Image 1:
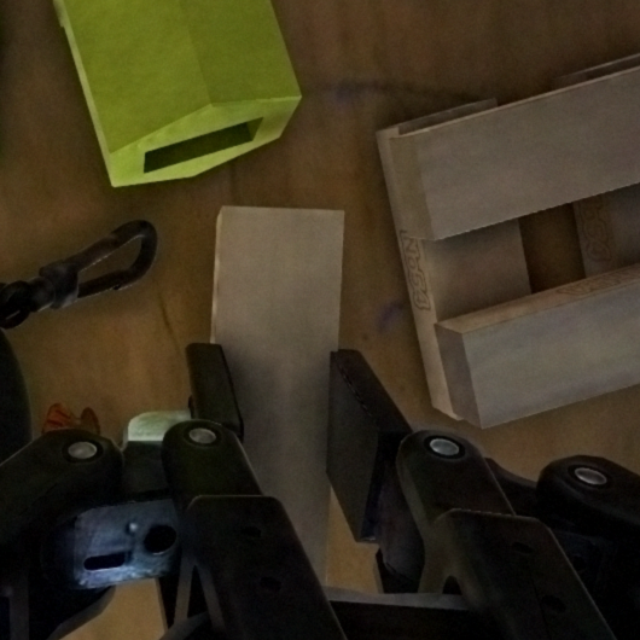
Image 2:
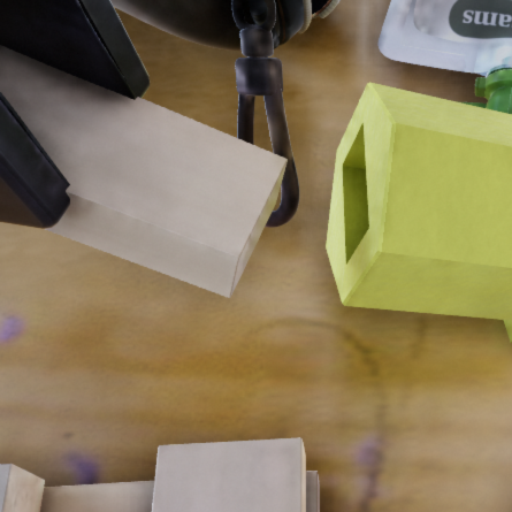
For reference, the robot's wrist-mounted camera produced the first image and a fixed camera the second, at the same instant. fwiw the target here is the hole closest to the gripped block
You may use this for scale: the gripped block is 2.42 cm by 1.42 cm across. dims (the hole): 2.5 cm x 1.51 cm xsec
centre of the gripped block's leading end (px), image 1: (277, 213)
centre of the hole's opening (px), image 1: (200, 146)
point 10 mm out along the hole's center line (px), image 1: (214, 190)
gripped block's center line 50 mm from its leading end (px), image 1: (265, 453)
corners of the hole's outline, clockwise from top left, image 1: (145, 152), (264, 116), (252, 140), (143, 173)
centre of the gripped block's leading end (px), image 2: (259, 228)
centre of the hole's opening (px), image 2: (354, 193)
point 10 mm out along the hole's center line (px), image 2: (305, 186)
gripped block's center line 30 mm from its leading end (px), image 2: (95, 163)
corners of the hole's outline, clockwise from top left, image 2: (363, 121), (369, 227), (346, 265), (342, 165)
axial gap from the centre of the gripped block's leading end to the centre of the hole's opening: 18.6 mm
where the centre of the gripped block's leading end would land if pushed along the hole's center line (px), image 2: (356, 240)
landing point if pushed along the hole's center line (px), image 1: (251, 131)

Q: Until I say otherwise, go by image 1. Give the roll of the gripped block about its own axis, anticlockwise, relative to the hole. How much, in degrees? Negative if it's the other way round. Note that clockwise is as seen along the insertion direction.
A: 2.7

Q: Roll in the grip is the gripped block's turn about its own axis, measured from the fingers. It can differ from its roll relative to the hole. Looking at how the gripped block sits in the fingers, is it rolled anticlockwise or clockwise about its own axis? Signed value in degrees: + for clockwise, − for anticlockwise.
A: -3.5
